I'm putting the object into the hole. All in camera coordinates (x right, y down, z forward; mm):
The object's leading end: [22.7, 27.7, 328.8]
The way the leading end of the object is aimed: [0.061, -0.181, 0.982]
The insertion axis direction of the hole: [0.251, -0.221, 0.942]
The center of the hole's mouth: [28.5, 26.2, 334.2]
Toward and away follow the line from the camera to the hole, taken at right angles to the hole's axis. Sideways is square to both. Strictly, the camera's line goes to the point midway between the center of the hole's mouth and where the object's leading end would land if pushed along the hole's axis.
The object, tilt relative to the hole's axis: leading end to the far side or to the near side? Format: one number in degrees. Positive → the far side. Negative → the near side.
7.7

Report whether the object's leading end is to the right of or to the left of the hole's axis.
Left

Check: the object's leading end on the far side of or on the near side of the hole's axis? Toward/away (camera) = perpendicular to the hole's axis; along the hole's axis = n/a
Far side

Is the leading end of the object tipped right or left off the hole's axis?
Left
